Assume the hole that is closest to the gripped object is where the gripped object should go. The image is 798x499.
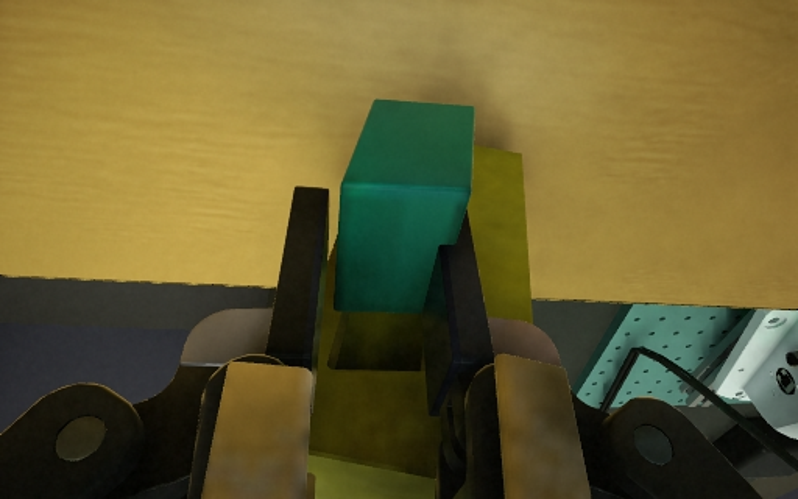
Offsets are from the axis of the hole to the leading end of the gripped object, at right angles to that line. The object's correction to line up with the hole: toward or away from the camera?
Toward
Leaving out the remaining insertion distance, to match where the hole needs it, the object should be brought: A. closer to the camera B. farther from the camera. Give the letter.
A
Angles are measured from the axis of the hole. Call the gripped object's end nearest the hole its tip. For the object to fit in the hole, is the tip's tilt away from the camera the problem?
No
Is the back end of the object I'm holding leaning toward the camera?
No.
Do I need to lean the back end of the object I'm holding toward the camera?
Yes.
